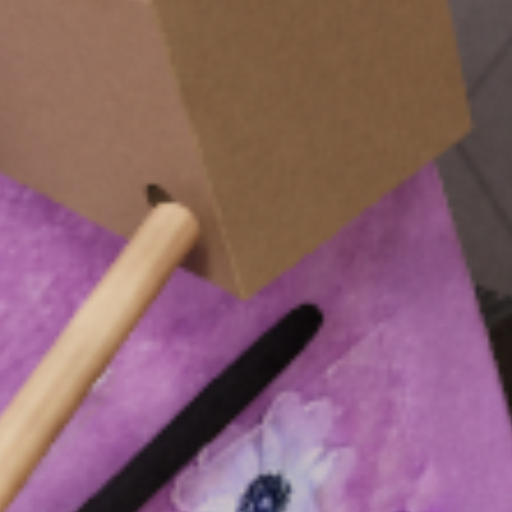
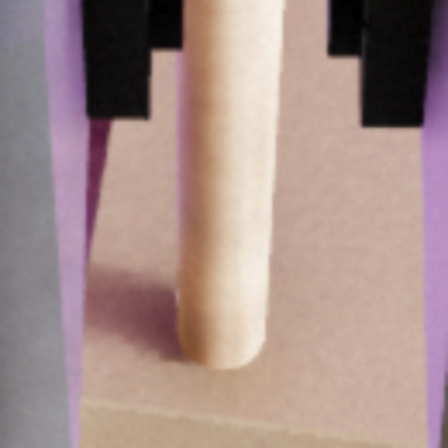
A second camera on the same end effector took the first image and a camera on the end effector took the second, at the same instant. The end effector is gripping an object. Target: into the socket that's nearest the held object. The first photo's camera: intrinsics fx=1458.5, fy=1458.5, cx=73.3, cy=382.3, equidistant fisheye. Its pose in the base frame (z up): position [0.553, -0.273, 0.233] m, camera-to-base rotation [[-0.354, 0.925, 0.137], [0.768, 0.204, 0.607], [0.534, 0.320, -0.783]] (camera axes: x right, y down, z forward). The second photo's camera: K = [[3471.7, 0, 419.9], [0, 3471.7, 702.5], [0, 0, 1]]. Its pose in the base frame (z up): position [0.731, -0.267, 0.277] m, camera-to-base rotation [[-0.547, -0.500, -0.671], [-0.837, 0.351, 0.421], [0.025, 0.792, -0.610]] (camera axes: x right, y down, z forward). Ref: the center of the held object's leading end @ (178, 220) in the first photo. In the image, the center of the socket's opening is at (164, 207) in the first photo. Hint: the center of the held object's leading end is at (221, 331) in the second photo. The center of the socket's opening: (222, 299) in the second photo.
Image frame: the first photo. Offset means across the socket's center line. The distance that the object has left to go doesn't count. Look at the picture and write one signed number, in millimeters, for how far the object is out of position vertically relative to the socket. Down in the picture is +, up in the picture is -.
+2.8 mm
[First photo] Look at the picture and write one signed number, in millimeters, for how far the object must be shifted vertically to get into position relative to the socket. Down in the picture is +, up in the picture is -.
-2.8 mm
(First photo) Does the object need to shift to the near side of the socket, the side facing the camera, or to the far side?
far
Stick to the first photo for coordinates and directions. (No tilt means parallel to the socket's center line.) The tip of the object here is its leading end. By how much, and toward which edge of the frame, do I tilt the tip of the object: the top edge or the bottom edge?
14° toward the bottom edge
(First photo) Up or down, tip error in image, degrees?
Up 14°
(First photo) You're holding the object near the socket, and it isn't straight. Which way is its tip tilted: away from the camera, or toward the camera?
away
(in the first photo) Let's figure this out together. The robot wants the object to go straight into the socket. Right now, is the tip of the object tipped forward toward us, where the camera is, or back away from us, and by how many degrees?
Back away from us, 16 degrees.
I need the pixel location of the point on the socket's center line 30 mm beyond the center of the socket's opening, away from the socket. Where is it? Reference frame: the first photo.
(6, 318)
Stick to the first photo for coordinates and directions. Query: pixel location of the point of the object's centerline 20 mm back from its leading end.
(112, 311)
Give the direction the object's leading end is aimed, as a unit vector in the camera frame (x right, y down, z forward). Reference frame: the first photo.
[0.50, -0.69, 0.52]
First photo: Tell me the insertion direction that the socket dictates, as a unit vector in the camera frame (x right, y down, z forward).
[0.77, -0.57, 0.29]
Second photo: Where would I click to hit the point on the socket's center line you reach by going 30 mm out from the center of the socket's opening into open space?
(254, 40)
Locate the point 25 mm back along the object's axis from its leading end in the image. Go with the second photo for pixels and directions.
(224, 211)
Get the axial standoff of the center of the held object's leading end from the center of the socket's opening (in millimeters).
1.2
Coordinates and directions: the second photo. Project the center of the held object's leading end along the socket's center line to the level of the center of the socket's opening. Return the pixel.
(220, 341)
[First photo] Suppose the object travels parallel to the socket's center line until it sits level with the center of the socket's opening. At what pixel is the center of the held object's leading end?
(184, 216)
